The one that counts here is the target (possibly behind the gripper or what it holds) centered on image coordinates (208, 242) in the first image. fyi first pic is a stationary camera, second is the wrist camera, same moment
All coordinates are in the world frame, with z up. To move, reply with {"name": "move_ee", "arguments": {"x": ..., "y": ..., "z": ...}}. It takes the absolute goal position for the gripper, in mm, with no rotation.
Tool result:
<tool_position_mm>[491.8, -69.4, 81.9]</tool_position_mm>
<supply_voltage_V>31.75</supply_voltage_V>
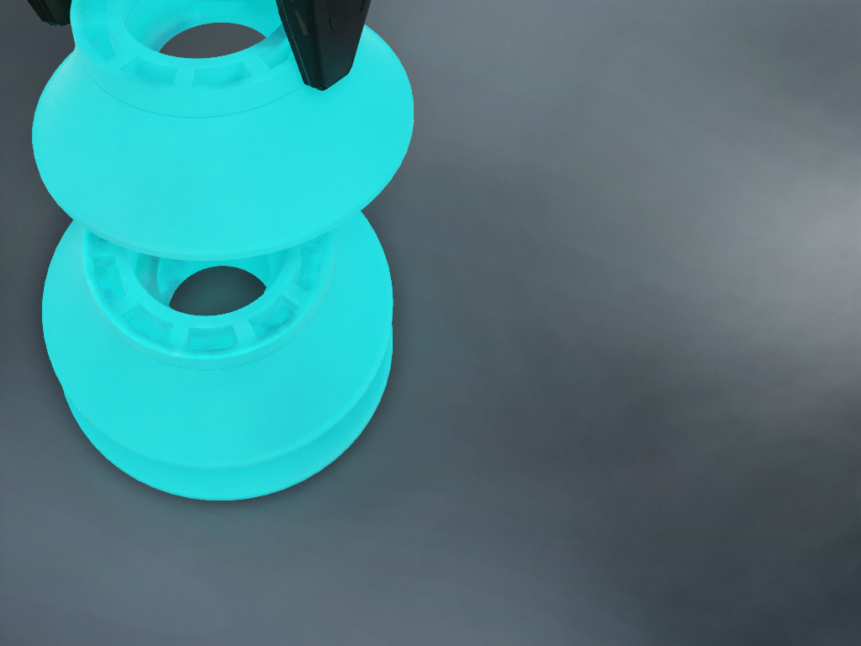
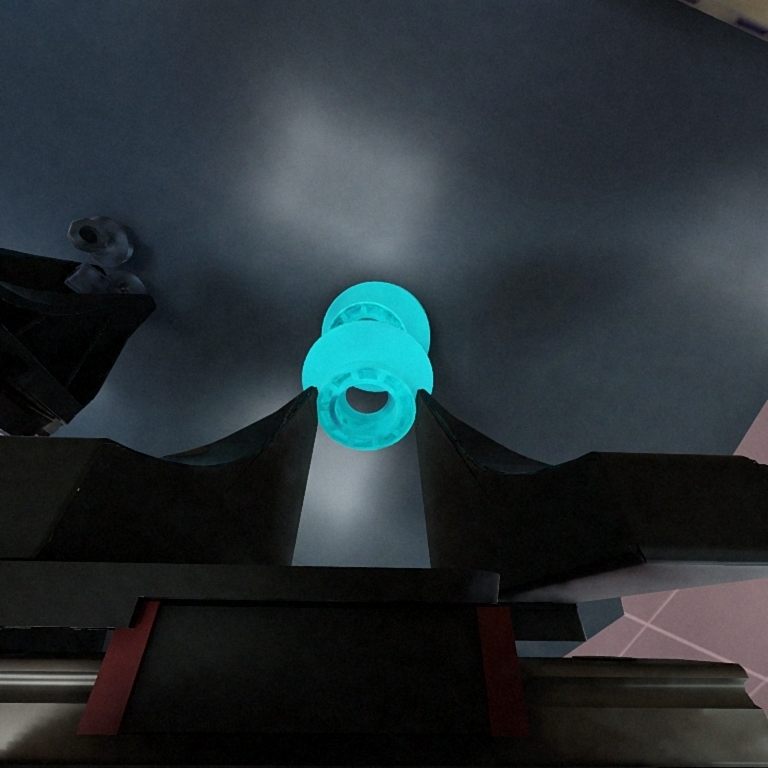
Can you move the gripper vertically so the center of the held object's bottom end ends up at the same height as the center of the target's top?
{"name": "move_ee", "arguments": {"x": 491.8, "y": -69.4, "z": 70.0}}

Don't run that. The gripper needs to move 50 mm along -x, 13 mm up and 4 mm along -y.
{"name": "move_ee", "arguments": {"x": 441.8, "y": -73.4, "z": 94.9}}
